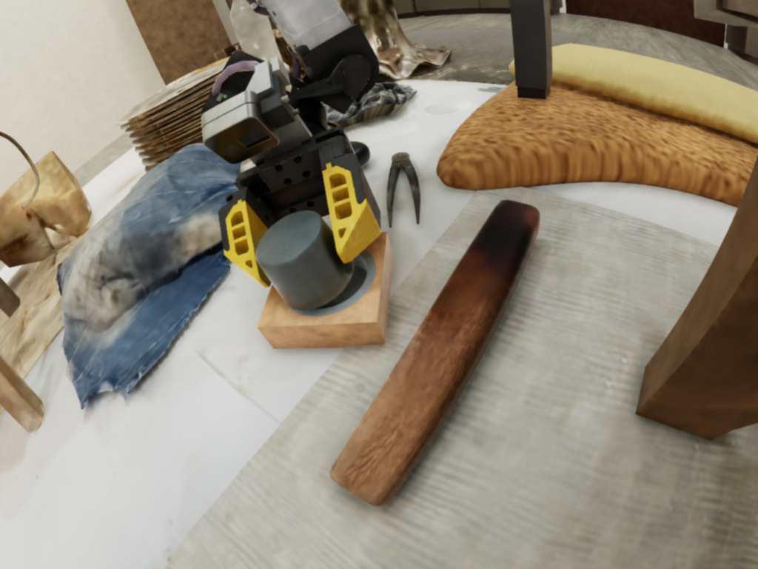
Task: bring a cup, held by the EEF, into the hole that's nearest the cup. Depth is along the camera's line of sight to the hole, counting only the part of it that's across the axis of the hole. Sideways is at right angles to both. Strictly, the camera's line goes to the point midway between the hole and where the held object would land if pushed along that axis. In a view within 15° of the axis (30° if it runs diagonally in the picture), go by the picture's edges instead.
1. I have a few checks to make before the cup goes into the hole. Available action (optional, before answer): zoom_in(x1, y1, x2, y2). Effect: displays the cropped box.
zoom_in(250, 190, 440, 380)
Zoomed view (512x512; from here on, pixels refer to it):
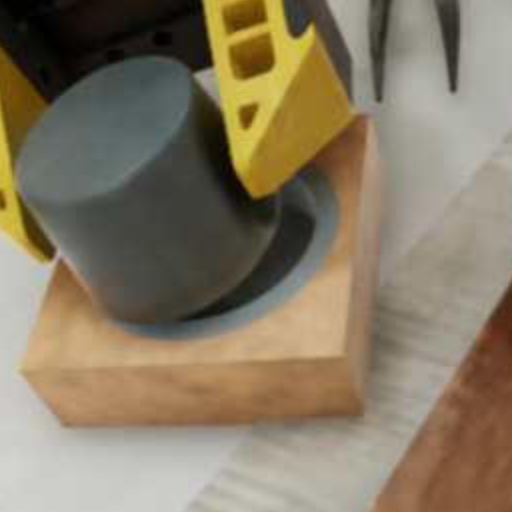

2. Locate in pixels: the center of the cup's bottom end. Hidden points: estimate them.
(180, 234)

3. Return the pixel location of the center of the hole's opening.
(208, 234)

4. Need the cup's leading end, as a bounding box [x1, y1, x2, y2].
[88, 153, 281, 326]

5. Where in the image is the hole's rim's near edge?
(243, 305)

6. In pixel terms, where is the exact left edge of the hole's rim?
(109, 281)

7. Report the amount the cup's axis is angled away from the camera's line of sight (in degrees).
50.7

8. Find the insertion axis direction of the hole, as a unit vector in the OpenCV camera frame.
[0.21, 0.67, 0.72]

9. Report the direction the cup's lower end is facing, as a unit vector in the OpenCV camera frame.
[0.35, 0.60, 0.72]

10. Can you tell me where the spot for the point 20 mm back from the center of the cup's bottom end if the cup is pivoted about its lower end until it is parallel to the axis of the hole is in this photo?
(155, 181)

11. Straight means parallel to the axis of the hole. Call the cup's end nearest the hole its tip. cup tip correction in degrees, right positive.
-8.7

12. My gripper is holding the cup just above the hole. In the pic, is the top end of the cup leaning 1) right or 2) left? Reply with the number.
2

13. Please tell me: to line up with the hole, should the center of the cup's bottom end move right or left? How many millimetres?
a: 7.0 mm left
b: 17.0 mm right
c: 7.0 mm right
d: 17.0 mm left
c

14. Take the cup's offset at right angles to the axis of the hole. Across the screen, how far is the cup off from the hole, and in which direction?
7.0 mm to the left

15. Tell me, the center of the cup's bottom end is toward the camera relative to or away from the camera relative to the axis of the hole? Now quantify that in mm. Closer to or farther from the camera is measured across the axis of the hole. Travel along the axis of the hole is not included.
0.6 mm toward
